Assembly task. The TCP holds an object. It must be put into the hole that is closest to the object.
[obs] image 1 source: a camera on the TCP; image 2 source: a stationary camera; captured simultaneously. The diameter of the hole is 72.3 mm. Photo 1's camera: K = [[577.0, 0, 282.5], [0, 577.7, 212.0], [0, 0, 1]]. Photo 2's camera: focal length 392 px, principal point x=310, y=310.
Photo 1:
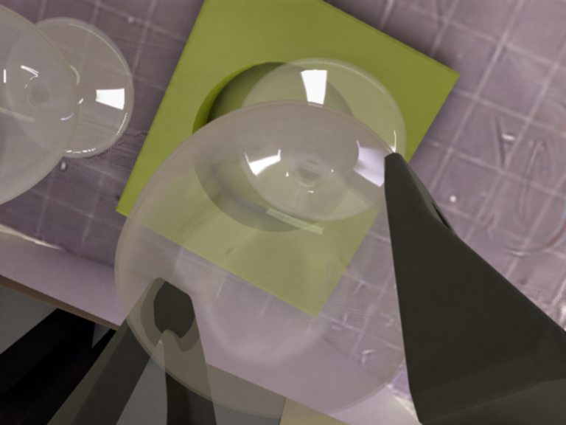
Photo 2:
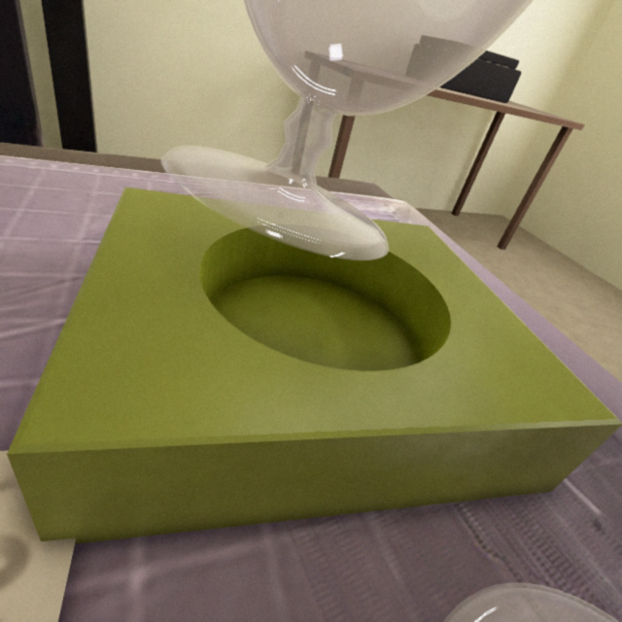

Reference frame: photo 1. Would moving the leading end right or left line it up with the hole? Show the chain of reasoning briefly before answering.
Leading end at x=319, y=143, hole at x=273, y=150
Gap along the axis ≈ 15.7 mm
Pushed straight in, it lands at x=322, y=138
Its miss has a component of 48.3 px right
Scale that way ≈ 2.37 px/mm
Offset = 48.3 / 2.37 = 20.4 mm
=> Left
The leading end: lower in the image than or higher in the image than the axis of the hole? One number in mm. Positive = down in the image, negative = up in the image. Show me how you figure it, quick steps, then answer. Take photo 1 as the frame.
Leading end at x=319, y=143, hole at x=273, y=150
Gap along the axis ≈ 15.7 mm
Pushed straight in, it lands at x=322, y=138
Its miss has a component of 13.3 px up in the image
Scale that way ≈ 2.37 px/mm
Offset = 13.3 / 2.37 = 5.6 mm
=> -5.6
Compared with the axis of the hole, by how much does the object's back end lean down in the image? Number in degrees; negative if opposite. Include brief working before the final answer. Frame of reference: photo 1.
Leading end at x=319, y=143
50 mm back along its center line: x=300, y=198
If it were straight, that would be at x=305, y=168
The difference has a component of 31.0 px down in the image
At about 3.15 px/mm, that's 31.0 / 3.15 = 9.8 mm
Its back end leans asin(9.8 / 50) = 11° that way, so its leading end points up in the image
=> 11
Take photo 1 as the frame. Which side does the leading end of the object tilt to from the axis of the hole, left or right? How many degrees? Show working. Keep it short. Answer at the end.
Leading end at x=319, y=143
50 mm back along its center line: x=300, y=198
If it were straight, that would be at x=305, y=168
The difference has a component of 5.0 px left
At about 3.2 px/mm, that's 5.0 / 3.2 = 1.6 mm
Its back end leans asin(1.6 / 50) = 2° that way, so its leading end points right
=> Right, 2°
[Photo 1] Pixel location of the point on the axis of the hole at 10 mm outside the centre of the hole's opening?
x=270, y=154
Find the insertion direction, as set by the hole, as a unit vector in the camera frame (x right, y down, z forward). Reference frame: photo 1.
[0.15, -0.26, 0.95]
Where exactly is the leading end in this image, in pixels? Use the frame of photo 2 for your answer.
x=282, y=201
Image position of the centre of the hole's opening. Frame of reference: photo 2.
x=329, y=280
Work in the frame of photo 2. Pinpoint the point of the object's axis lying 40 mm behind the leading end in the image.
x=340, y=46
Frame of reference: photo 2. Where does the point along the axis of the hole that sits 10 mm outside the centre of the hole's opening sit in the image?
x=337, y=250
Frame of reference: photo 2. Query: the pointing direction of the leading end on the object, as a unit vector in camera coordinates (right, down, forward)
[-0.38, 0.81, 0.46]
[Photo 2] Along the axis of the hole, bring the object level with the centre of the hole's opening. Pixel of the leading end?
x=273, y=249
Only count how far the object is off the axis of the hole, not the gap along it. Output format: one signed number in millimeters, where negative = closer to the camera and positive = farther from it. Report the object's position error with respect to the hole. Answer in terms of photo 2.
10.8
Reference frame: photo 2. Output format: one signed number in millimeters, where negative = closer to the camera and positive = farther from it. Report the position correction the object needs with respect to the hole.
-10.8
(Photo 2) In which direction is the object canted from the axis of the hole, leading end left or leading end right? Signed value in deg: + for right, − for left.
-9
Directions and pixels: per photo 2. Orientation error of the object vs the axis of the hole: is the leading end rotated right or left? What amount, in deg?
Left, 9°
